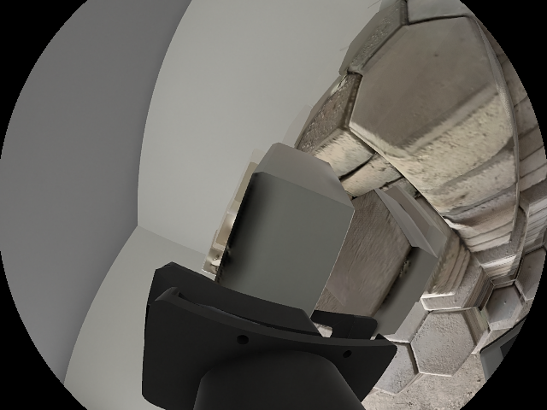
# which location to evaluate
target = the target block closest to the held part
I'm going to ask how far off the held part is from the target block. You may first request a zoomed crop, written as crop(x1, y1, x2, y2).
crop(160, 100, 470, 410)
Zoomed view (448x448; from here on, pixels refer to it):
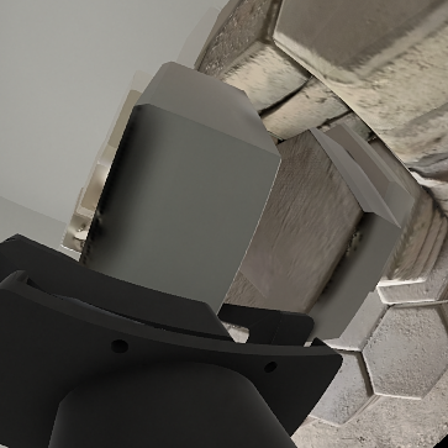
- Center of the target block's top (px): (264, 230)
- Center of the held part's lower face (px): (199, 221)
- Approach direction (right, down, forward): [0.89, 0.38, 0.26]
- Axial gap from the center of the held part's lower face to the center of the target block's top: 77.3 mm
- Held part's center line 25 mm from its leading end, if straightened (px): (172, 212)
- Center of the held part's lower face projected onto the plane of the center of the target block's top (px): (267, 242)

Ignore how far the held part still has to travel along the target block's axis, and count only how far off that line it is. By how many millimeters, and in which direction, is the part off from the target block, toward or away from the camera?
10.7 mm toward the camera

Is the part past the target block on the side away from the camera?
No

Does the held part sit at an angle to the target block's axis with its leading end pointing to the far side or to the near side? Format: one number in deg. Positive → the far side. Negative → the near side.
-12
